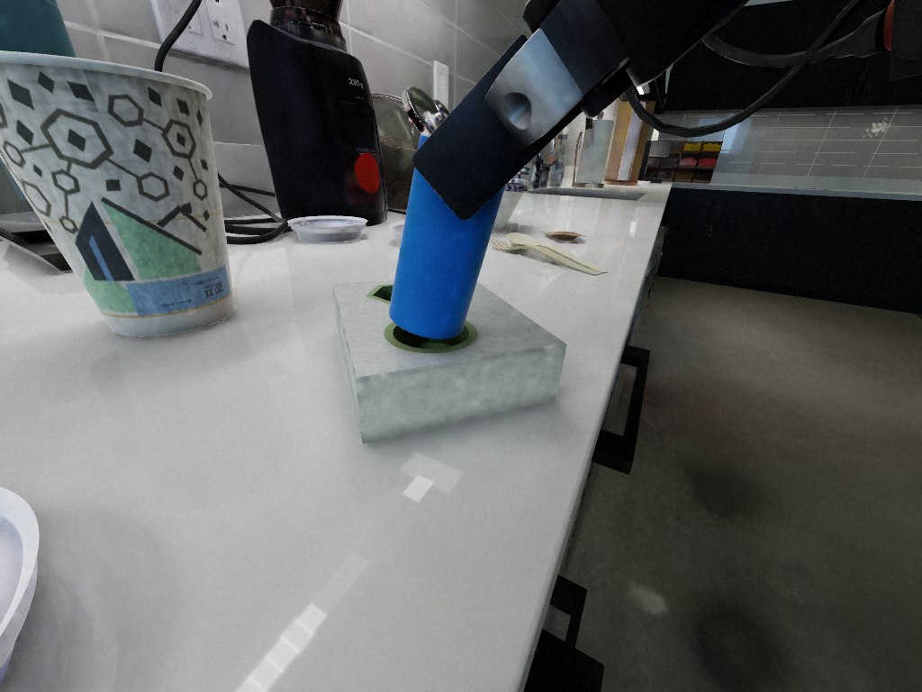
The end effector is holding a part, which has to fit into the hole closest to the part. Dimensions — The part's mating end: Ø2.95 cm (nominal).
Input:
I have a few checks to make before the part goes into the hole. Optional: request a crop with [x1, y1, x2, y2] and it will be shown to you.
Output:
[330, 150, 540, 360]
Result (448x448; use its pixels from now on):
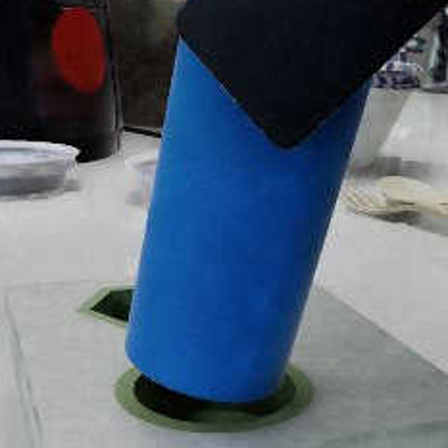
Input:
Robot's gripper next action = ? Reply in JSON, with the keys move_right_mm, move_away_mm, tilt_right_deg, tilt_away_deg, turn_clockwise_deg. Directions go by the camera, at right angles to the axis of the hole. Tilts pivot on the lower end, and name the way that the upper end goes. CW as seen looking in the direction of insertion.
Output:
{"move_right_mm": 1.9, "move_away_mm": 0.5, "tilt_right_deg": -13, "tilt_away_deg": 4, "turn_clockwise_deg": 0}
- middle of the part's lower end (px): (204, 361)
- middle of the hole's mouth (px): (215, 386)
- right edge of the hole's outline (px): (296, 386)
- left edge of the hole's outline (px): (133, 386)
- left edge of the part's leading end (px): (123, 344)
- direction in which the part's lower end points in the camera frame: [-0.26, 0.84, 0.48]
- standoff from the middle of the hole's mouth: 5.3 mm
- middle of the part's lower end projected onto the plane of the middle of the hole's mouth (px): (205, 387)
